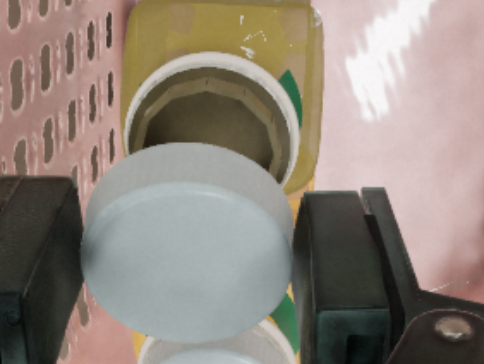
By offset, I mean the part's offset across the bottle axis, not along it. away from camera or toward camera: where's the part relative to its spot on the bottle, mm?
away from camera, 3 mm

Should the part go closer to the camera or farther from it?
Closer

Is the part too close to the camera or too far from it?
Too far

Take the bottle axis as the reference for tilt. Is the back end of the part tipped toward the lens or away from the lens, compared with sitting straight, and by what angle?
Away from the lens, 17°

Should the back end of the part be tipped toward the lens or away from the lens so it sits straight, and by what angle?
Toward the lens, 17°

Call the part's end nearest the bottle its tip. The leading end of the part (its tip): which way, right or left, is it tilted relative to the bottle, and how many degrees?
Left, 7°
